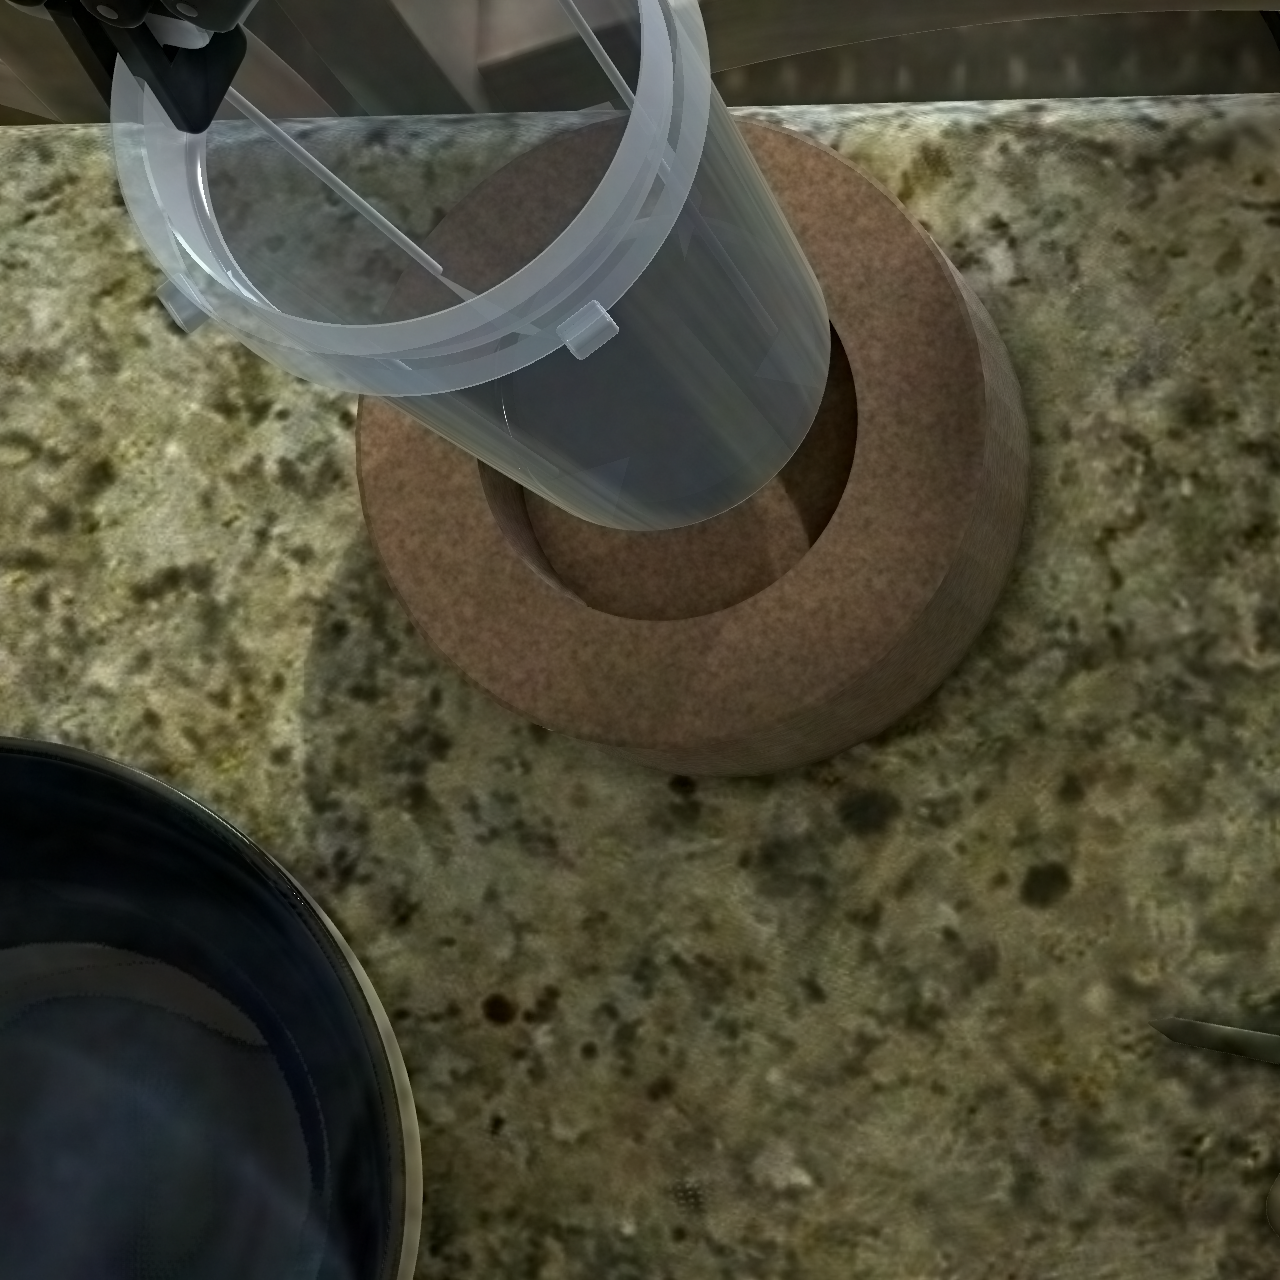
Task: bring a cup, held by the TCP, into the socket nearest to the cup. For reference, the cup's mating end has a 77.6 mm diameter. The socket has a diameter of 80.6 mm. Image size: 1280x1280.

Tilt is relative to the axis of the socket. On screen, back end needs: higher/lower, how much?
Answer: Lower, 7°

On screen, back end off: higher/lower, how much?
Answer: Higher, 7°

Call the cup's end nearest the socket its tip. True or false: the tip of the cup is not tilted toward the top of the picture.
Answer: True

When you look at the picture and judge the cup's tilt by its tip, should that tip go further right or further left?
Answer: The tip should go further left.

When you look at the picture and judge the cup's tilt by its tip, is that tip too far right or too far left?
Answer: The tip is too far right.

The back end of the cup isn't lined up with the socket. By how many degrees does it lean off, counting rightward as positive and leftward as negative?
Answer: -4°

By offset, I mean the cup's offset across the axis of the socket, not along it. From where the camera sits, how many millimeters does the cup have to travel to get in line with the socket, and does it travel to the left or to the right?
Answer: 2.0 mm, to the left

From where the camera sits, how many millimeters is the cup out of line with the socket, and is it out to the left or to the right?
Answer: 2.0 mm, to the right

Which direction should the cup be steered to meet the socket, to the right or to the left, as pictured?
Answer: It should be steered to the left.

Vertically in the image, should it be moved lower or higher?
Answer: Lower

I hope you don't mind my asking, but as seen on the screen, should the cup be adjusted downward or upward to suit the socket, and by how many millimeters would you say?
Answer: Downward, 11.0 mm

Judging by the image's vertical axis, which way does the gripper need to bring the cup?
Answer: Down
